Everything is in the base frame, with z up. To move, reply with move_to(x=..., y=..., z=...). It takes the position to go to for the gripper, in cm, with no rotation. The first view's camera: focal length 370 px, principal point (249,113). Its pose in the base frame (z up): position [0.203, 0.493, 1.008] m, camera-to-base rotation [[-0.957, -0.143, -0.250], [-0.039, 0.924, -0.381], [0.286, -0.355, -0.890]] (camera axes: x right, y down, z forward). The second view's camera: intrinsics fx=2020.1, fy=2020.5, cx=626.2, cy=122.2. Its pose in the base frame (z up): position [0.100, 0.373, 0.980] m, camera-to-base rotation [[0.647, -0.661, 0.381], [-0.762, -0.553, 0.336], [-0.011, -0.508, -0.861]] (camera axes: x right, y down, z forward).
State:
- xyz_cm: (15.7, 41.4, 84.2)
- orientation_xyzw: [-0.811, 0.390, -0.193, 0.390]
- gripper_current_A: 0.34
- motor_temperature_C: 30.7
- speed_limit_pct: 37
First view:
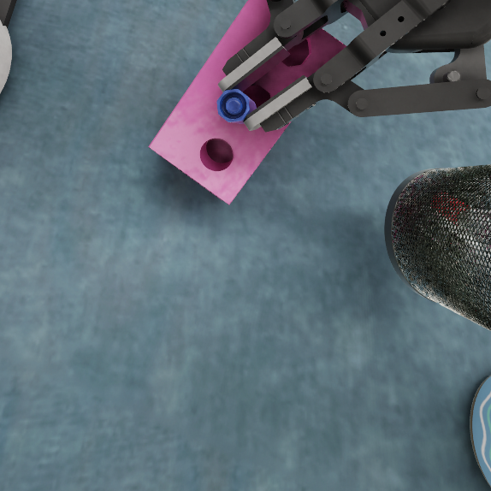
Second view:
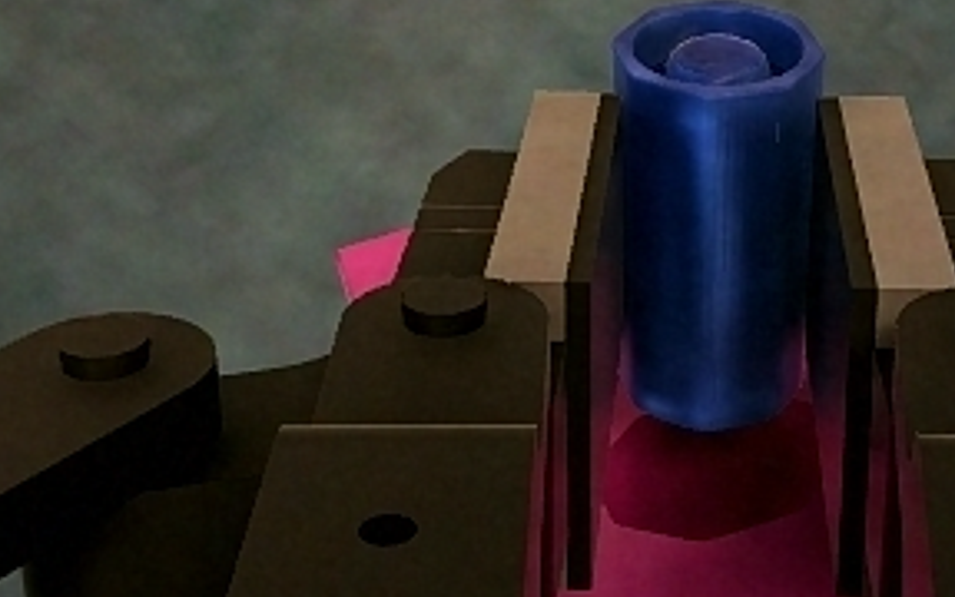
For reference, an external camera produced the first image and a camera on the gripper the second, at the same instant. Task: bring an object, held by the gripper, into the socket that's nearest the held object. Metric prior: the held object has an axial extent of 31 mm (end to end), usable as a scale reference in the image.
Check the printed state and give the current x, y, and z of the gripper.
(15.7, 41.4, 84.2)
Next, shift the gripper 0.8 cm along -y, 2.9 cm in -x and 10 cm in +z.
move_to(x=12.8, y=40.6, z=94.2)
